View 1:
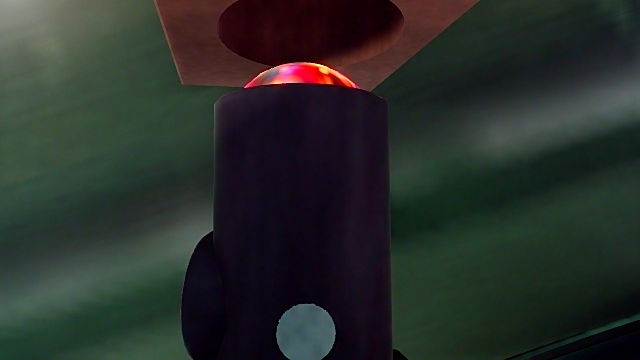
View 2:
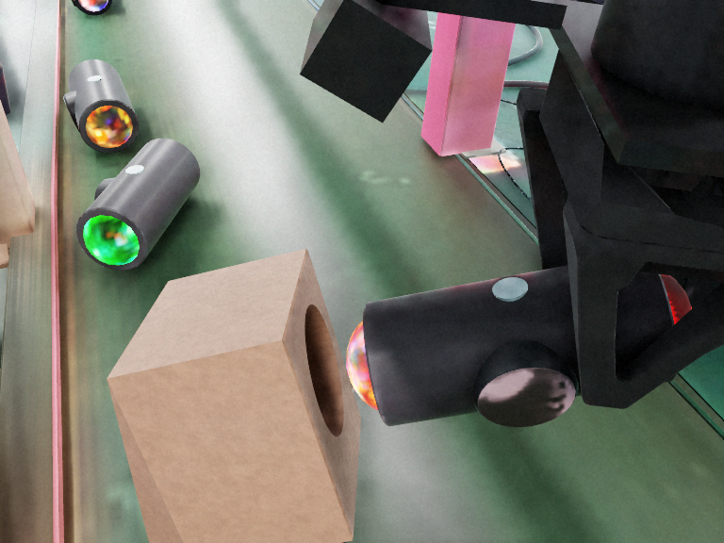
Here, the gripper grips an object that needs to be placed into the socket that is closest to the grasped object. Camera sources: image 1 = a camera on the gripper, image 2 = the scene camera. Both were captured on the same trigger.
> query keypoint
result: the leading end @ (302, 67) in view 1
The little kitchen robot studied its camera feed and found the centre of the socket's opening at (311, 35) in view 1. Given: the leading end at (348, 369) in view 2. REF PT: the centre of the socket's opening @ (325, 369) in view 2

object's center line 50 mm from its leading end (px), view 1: (303, 262)
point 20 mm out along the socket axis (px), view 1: (313, 110)
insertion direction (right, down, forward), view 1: [-0.03, -1.00, 0.08]
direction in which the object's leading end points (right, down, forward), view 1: [-0.01, -1.00, 0.05]
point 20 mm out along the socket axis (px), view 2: (379, 358)
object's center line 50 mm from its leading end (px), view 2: (488, 344)
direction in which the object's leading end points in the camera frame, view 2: [-0.97, 0.19, 0.15]
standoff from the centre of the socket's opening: 8.8 mm
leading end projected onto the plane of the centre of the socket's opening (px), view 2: (324, 374)
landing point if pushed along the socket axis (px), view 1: (301, 35)
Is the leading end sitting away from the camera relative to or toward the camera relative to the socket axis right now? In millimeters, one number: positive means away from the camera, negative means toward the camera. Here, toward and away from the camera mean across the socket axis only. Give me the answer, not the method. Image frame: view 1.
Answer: -0.6
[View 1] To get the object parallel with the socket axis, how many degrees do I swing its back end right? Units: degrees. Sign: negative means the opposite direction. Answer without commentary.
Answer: 1
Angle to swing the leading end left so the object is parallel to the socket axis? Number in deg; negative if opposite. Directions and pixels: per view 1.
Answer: 1
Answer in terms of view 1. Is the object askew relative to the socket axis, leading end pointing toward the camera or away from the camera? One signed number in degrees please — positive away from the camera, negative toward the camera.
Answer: -1
